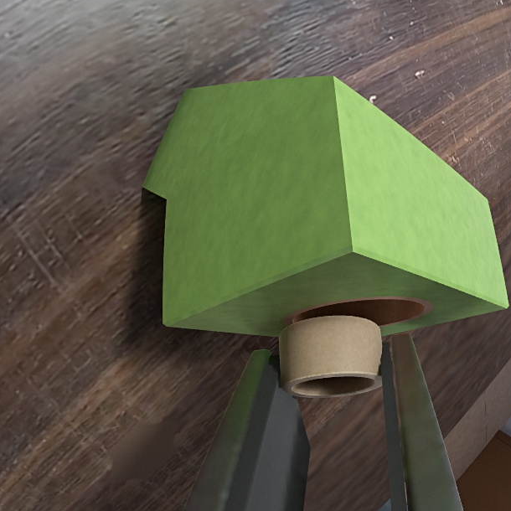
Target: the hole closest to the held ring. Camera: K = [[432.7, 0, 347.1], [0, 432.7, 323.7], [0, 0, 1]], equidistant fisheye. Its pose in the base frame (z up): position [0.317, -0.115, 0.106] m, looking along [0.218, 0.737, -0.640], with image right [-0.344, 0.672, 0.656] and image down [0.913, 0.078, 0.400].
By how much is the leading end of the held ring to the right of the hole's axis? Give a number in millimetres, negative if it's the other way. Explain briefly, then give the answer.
Leading end at (329, 334), hole at (358, 316)
Gap along the axis ≈ 2.2 mm
Pushed straight in, it lands at (328, 323)
Its miss has a component of 30.5 px to the left
Scale that way ≈ 5.02 px/mm
Offset = 30.5 / 5.02 = 6.1 mm
=> -6.1
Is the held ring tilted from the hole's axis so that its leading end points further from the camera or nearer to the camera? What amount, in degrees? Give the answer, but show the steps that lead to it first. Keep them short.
If it were straight, the held ring would be seen about 80° from end-on
It's seen about 70° from end-on
Its tail end leans 80 - 70 = 10° nearer to the camera, so its leading end points further from the camera
=> Further, 10°
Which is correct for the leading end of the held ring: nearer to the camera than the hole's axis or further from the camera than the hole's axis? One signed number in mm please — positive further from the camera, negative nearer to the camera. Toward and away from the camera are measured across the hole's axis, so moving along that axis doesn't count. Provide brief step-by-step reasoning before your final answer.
Leading end at (329, 334), hole at (358, 316)
Gap along the axis ≈ 2.2 mm
Pushed straight in, it lands at (328, 323)
Its miss has a component of 3.9 px further from the camera
Scale that way ≈ 1.0 px/mm
Offset = 3.9 / 1.0 = 3.9 mm
=> 3.9
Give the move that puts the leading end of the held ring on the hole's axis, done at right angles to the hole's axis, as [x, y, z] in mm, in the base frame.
[-4.1, 1.2, 5.8]
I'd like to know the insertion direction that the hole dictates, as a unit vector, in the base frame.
[-0.82, 0.00, -0.58]
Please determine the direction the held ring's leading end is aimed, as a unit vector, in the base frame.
[-0.74, 0.13, -0.66]
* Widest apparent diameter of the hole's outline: 132 px
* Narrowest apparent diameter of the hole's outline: 28 px
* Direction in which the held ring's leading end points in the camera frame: [-0.09, -0.93, 0.35]
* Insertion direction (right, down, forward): [-0.10, -0.98, 0.19]
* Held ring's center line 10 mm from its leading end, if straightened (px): (334, 383)
